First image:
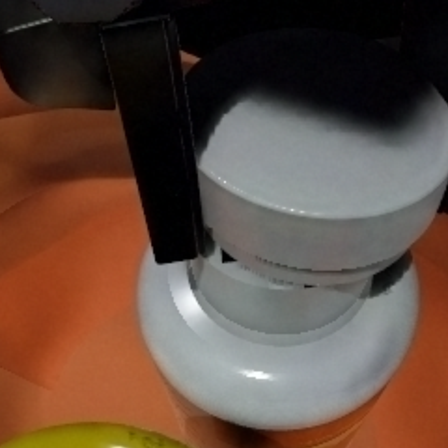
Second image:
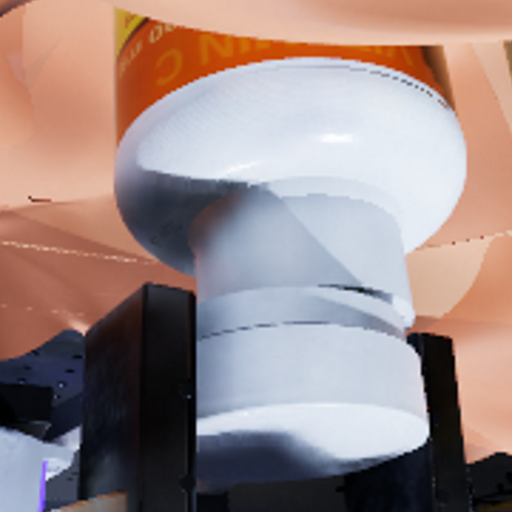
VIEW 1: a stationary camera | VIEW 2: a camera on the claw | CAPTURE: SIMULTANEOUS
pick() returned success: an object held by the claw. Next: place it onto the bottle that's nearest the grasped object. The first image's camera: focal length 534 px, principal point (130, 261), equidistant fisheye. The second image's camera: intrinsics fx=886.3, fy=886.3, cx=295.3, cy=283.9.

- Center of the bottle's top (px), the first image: (283, 200)
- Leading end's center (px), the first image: (310, 184)
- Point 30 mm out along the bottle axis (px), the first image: (283, 33)
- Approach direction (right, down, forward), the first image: [0.20, 0.56, 0.80]
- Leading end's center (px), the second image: (279, 339)
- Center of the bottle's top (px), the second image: (307, 330)
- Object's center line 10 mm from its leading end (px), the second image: (284, 405)
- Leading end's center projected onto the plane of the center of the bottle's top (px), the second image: (278, 328)
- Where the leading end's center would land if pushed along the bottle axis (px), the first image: (309, 191)
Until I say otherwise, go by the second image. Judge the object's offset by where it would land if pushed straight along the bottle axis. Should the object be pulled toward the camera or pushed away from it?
pushed
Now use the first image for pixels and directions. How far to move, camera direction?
2 mm toward the camera.
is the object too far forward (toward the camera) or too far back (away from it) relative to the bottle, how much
too far back, 2 mm
